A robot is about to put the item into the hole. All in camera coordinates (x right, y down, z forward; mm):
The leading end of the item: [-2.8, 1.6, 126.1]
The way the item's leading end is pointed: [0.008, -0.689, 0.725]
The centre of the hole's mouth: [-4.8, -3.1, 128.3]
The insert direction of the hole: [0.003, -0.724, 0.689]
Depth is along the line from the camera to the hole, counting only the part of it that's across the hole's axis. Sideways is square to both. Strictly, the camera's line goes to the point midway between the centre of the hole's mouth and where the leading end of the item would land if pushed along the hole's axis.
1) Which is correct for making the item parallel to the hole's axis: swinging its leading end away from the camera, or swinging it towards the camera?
towards
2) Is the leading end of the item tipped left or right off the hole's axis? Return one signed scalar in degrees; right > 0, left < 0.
0
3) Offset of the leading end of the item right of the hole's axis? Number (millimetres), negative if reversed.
2.1
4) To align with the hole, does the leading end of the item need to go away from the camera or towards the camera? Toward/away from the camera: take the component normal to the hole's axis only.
towards
